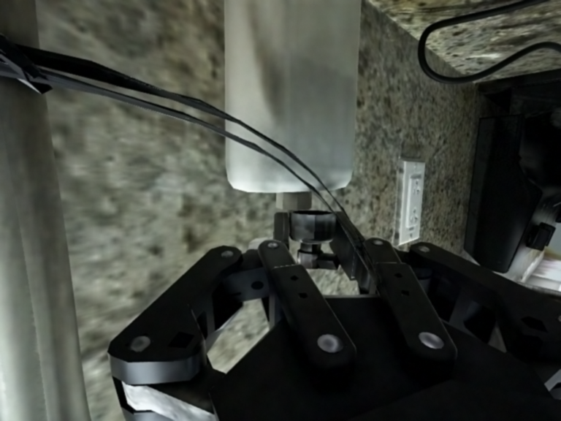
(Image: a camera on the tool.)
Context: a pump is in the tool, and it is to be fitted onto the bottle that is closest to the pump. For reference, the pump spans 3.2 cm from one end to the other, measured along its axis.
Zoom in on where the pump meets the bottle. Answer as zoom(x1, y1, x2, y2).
zoom(240, 190, 390, 340)
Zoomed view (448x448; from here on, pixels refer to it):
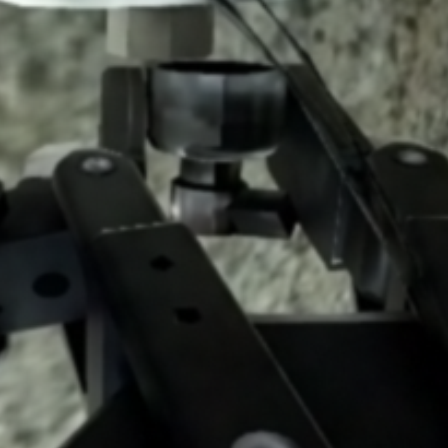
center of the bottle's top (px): [160, 52]
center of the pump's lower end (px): [216, 64]
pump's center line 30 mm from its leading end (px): [207, 223]
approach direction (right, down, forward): [0.02, -0.99, -0.13]
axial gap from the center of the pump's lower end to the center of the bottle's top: 1.3 mm
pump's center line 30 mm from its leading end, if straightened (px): [209, 223]
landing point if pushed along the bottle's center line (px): [216, 56]
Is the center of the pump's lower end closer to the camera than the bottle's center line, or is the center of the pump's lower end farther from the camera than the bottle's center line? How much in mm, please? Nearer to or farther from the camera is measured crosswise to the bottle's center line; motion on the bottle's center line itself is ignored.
Hard to tell from this view: probably between 8.0 mm closer and 5.0 mm farther. A closer look or another angle would help.
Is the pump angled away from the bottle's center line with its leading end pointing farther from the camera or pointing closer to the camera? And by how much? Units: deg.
0°
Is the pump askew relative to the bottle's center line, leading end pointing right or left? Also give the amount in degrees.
right, 1°
